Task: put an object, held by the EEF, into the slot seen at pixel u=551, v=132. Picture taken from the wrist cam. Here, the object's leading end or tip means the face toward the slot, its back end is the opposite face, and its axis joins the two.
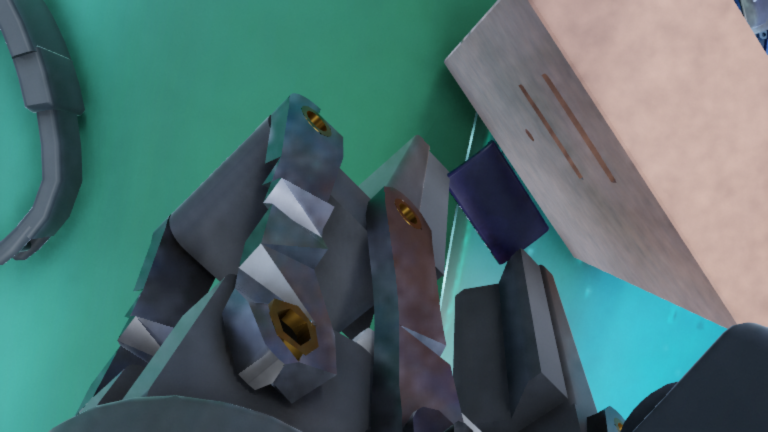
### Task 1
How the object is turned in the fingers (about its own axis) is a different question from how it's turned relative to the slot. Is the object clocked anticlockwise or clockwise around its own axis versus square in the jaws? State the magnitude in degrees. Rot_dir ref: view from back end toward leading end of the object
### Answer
8° clockwise
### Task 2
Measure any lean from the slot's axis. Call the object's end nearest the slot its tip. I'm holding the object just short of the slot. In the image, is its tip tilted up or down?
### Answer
Up
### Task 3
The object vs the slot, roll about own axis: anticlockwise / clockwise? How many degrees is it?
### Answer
15° clockwise
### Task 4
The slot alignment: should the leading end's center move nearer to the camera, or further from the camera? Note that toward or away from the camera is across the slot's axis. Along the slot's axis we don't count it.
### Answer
Further
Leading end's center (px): (522, 186)
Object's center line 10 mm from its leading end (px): (488, 210)
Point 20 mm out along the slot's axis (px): (486, 177)
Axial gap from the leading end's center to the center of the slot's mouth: 15 mm
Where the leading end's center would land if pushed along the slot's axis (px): (574, 150)
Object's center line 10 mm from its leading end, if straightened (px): (488, 209)
